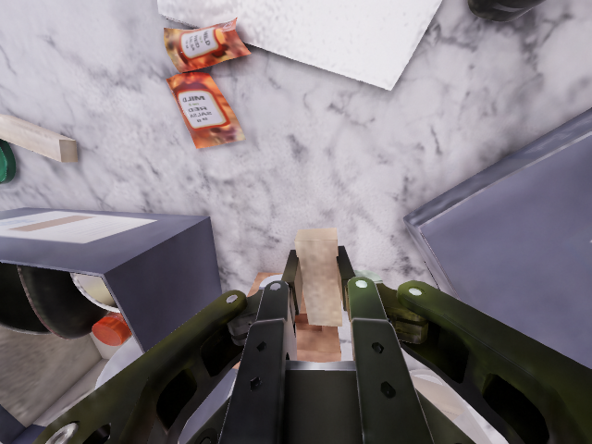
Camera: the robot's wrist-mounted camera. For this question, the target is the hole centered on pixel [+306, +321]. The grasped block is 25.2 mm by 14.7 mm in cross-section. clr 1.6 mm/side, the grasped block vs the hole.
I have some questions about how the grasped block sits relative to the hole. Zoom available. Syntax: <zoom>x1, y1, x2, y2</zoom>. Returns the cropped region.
<zoom>170, 174, 440, 444</zoom>
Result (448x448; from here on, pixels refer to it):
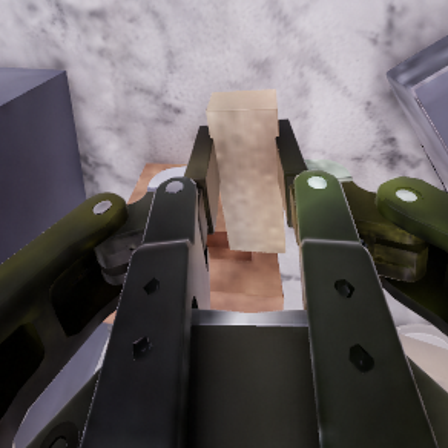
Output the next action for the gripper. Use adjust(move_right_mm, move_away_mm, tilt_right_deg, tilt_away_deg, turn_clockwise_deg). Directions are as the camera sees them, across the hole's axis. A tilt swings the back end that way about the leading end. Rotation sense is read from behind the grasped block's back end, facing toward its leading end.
adjust(-15.7, 14.4, 6, 5, -5)
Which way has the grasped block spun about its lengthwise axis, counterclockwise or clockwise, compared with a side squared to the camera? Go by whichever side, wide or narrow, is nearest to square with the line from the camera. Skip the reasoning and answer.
clockwise
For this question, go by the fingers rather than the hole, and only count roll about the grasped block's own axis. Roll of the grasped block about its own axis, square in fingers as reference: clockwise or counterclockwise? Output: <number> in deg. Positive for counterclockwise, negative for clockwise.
-5
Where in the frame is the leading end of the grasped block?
(257, 237)
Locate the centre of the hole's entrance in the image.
(226, 244)
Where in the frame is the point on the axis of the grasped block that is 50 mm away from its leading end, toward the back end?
(248, 153)
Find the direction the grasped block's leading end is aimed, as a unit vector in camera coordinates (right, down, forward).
[0.15, 0.90, 0.41]
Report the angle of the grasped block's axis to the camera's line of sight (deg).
37 degrees
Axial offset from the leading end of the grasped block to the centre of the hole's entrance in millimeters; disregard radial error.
22.7 mm
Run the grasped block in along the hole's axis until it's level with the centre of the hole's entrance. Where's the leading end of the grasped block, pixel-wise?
(256, 272)
